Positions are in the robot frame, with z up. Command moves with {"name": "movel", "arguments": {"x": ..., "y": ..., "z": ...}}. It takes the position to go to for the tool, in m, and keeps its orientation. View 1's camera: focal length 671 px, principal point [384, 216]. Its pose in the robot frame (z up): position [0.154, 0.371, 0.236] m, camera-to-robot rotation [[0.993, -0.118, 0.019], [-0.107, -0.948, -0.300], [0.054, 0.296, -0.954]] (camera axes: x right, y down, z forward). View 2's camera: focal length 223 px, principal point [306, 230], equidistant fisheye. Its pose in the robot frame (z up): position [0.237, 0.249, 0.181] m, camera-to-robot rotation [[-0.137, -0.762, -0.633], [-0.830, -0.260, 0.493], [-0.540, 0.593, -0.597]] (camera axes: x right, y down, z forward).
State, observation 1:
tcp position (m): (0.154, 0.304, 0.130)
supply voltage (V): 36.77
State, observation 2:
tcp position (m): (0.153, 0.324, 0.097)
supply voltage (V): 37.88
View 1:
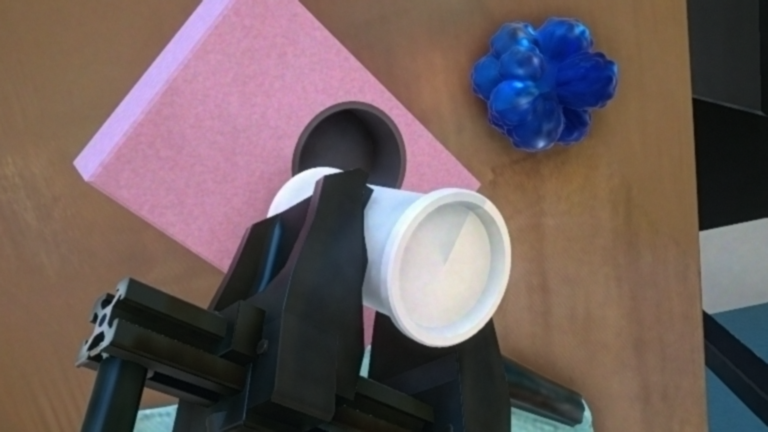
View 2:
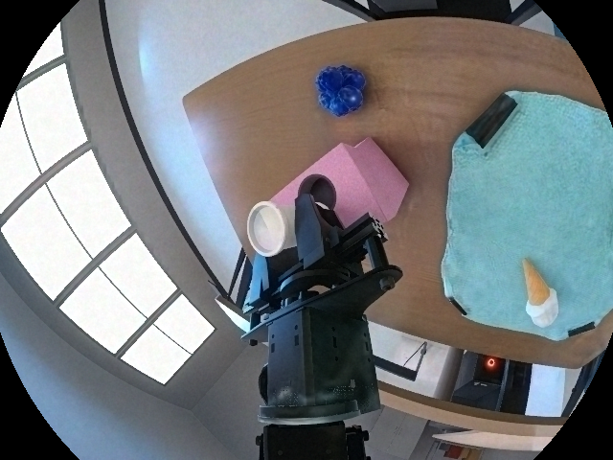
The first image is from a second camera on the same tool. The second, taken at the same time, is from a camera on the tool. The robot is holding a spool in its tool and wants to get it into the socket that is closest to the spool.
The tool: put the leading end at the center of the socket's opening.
{"name": "movel", "arguments": {"x": 0.162, "y": 0.334, "z": 0.078}}

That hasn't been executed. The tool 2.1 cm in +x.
{"name": "movel", "arguments": {"x": 0.174, "y": 0.324, "z": 0.097}}
